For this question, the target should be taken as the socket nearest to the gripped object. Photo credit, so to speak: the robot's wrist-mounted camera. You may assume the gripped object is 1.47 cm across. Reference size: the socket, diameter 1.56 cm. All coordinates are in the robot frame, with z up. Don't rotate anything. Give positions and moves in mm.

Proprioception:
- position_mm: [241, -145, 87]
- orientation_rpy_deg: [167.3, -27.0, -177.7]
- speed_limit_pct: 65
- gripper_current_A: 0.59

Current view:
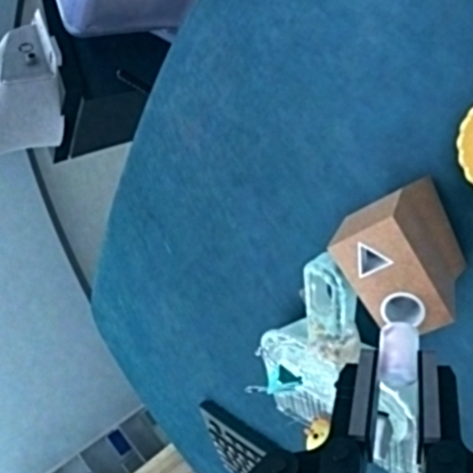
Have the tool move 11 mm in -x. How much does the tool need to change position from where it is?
[-11, 0, 0]
